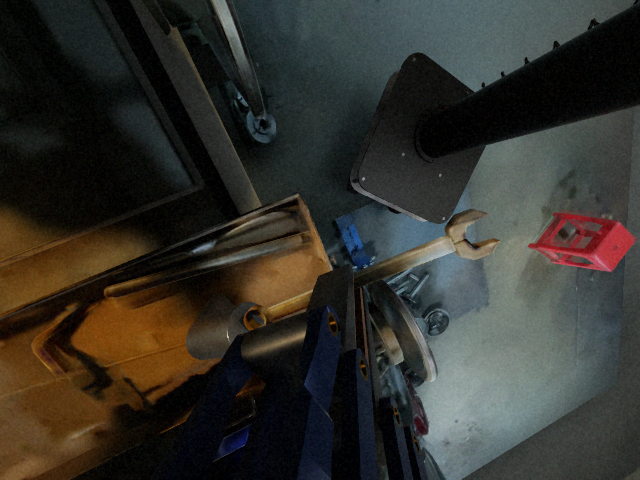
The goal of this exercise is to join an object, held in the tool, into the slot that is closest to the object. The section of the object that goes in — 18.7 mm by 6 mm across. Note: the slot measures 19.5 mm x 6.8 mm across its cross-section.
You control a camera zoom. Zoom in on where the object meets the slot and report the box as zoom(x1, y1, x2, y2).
zoom(210, 270, 330, 390)
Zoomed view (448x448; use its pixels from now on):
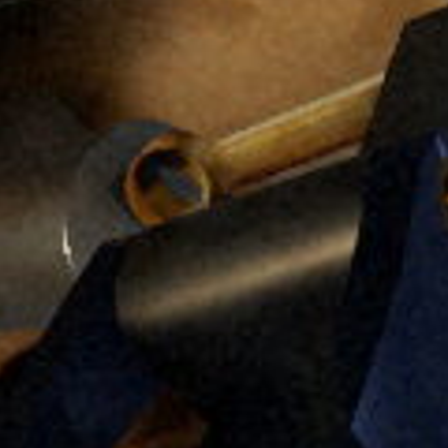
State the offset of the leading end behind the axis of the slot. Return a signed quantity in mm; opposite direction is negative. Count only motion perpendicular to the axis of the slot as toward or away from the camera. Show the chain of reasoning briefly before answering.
Leading end at (142, 200), slot at (148, 210)
Gap along the axis ≈ 6.5 mm
Pushed straight in, it lands at (120, 205)
Its miss has a component of 27.6 px toward the viewer
Scale that way ≈ 4.42 px/mm
Offset = 27.6 / 4.42 = 6.2 mm
=> -6.2
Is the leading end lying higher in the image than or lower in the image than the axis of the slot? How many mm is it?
2.0 mm higher
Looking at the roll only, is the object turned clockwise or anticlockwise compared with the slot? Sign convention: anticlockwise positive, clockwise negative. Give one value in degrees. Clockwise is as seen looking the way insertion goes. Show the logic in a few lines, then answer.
Across its leading end, its midline runs from (127, 178) to (156, 222)
Matched to the slot, that would run from (125, 181) to (158, 219)
So it's rolled about 9° clockwise
=> -9
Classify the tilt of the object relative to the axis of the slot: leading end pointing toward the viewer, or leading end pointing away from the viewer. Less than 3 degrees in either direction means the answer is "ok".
Toward
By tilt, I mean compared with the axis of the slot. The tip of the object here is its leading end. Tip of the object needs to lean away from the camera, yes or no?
Yes
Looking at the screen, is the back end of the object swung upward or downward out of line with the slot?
upward
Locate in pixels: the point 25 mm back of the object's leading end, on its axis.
(247, 158)
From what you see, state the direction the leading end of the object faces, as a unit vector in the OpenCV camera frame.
[-0.86, 0.43, 0.28]
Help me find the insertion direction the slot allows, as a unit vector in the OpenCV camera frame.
[-0.82, 0.35, 0.45]
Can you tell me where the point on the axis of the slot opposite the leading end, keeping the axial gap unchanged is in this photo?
(169, 205)
